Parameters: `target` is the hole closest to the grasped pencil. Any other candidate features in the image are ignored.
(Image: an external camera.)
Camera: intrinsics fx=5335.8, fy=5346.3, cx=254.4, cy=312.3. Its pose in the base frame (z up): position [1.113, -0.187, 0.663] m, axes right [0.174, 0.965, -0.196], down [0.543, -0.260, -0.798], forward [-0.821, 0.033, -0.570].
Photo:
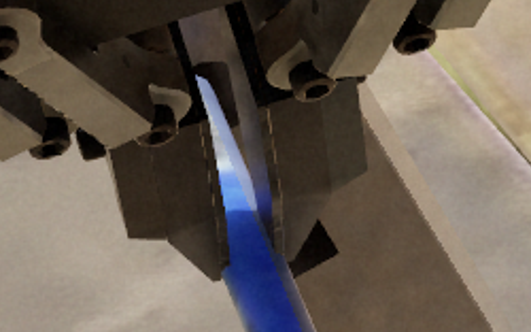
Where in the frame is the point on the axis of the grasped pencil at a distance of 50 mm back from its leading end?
[255, 270]
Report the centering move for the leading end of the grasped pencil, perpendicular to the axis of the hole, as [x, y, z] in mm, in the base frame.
[-0.2, 3.5, -3.2]
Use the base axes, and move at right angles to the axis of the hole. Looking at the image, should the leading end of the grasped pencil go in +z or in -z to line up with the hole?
-z
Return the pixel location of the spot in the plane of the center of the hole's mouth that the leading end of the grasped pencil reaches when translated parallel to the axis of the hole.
[179, 87]
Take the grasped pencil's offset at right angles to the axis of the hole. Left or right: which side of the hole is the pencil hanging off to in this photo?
left
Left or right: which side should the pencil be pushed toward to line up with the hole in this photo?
right
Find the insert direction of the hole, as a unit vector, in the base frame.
[-1.00, -0.04, 0.00]
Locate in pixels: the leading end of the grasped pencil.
[185, 101]
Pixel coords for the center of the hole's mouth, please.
[209, 99]
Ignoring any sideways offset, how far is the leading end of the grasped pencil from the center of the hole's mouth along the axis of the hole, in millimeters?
3.8 mm
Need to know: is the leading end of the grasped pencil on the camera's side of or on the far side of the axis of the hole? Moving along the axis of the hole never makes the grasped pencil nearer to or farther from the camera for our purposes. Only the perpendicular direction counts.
camera's side
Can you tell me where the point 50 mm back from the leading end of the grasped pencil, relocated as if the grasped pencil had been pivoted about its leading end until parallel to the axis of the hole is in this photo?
[264, 296]
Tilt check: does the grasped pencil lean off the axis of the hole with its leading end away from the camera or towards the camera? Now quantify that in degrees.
away, 5°
